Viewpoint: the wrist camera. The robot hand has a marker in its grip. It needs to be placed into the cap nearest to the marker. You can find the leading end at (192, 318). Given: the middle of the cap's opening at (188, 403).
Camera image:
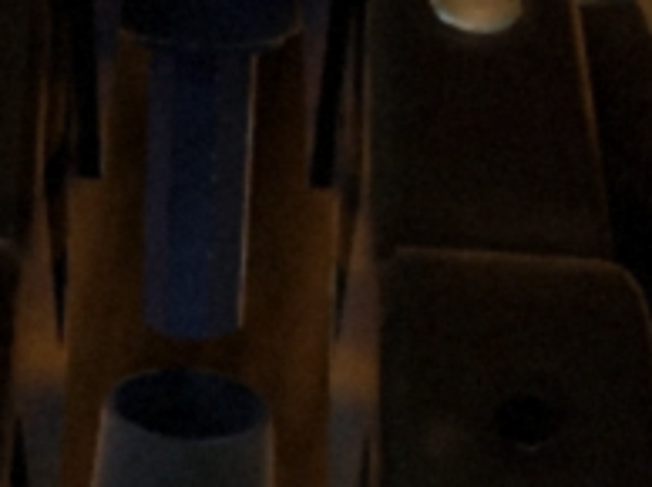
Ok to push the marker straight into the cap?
No. Move the marker 1.8 mm nearer to the camera. Then slide it straight in.
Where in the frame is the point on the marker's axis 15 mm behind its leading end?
(199, 155)
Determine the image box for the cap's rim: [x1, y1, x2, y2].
[112, 370, 263, 439]
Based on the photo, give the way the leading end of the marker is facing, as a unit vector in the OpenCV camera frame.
[-0.02, 0.94, 0.33]
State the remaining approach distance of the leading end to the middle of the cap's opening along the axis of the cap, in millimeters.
7.3 mm
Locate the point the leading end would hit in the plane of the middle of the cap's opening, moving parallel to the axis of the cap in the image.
(187, 394)
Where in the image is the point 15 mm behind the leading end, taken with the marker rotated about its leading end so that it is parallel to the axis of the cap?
(204, 155)
